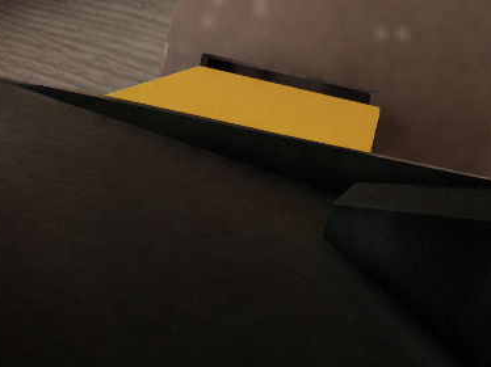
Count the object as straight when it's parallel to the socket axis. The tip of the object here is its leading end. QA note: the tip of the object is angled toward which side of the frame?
Right
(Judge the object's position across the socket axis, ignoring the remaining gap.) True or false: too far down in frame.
True
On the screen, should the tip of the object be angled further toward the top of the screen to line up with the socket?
No
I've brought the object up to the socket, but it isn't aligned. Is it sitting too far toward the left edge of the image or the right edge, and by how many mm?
The left edge, 0.7 mm
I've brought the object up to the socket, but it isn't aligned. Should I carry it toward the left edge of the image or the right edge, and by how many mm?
The right edge, 0.7 mm
